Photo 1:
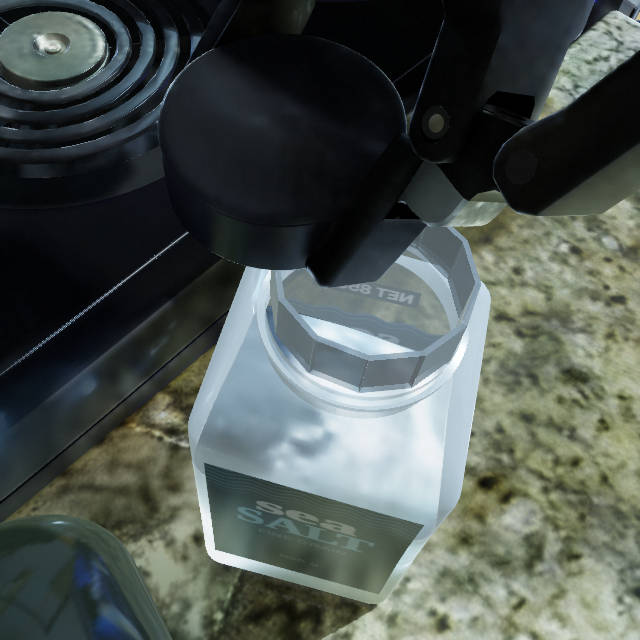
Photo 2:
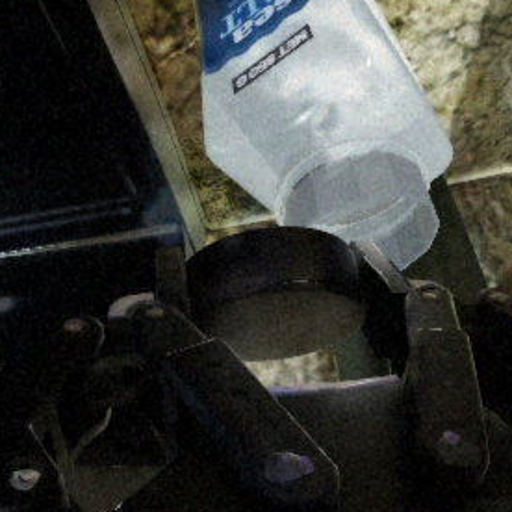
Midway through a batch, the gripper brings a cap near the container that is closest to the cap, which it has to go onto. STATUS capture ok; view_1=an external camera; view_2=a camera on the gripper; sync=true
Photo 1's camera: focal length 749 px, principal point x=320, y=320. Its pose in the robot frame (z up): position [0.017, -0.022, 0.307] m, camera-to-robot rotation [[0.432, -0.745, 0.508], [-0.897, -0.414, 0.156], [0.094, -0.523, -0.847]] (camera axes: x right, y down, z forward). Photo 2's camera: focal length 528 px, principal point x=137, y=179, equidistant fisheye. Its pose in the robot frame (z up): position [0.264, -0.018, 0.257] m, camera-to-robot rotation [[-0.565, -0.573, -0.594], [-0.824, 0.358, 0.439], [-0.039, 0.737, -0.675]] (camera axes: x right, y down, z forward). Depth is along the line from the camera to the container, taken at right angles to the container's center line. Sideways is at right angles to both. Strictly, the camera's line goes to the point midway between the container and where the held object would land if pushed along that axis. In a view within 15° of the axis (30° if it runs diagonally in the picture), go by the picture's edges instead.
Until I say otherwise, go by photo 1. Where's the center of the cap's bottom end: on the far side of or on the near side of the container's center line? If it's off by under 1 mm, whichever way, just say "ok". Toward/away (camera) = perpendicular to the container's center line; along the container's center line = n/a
far side
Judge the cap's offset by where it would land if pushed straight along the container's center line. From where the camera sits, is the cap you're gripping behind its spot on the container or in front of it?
Behind
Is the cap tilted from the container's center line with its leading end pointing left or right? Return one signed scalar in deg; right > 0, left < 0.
3
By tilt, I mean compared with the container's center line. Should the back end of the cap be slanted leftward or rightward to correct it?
It should be slanted rightward.
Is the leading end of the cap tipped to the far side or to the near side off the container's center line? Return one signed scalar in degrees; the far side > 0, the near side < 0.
3
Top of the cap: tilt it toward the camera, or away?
Away
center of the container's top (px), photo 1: x=377, y=268
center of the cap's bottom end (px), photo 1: x=282, y=175
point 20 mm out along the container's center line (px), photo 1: x=392, y=214
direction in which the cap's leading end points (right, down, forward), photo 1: [-0.04, 0.48, 0.88]
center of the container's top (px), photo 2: x=366, y=244
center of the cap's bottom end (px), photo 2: x=268, y=274
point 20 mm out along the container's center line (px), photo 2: x=380, y=299
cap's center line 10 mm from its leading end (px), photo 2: x=271, y=304
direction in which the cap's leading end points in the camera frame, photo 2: [0.02, -0.78, 0.62]
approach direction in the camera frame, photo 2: [0.04, -0.74, 0.67]
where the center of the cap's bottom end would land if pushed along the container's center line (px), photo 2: x=266, y=260
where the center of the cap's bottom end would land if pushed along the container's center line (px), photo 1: x=281, y=189
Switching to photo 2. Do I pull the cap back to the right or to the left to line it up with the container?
right
